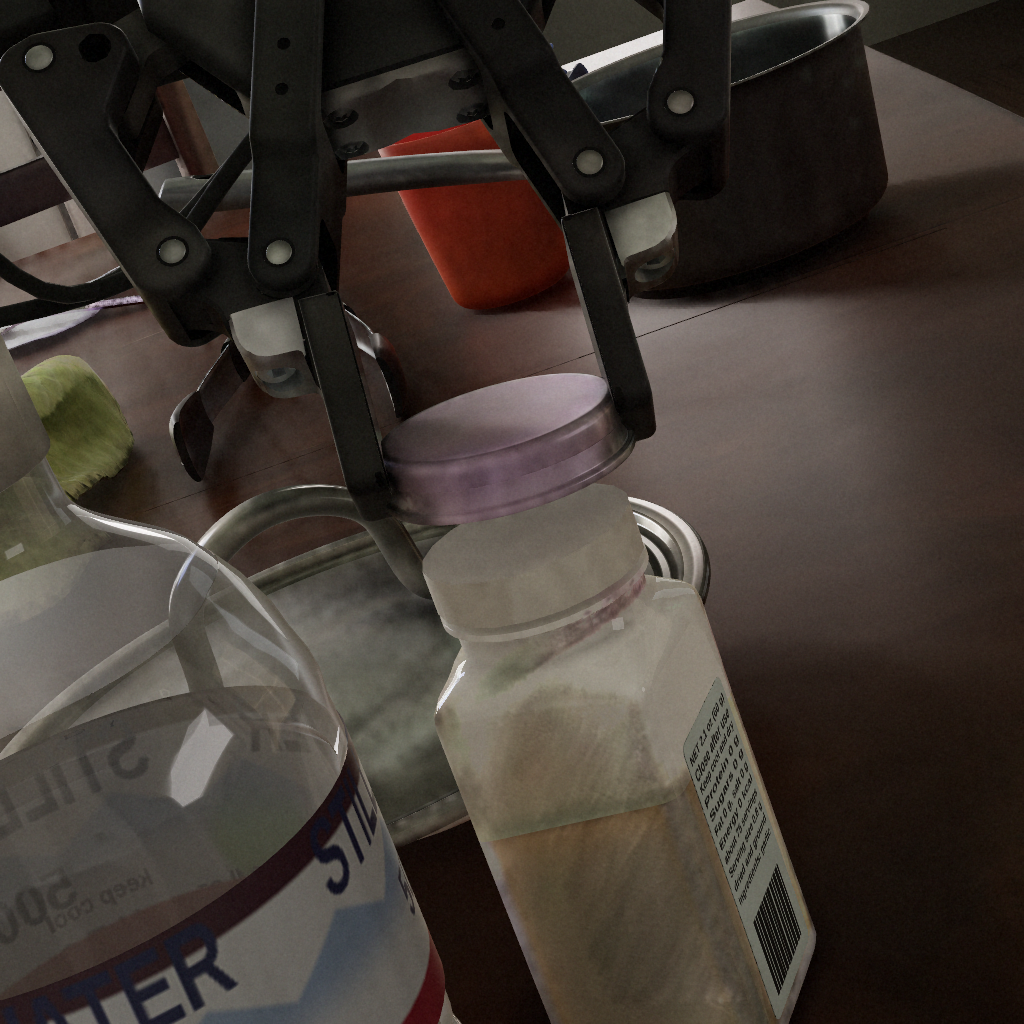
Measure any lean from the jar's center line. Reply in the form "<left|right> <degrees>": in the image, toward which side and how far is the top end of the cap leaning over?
right 3.1

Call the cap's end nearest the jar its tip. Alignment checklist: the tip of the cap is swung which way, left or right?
left

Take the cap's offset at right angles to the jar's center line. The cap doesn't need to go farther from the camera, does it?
Yes, it does.

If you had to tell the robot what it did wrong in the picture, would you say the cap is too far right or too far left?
I'd say it's too far right.

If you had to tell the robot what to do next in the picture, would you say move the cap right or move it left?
I'd say move it left.

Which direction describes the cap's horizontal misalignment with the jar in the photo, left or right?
Right
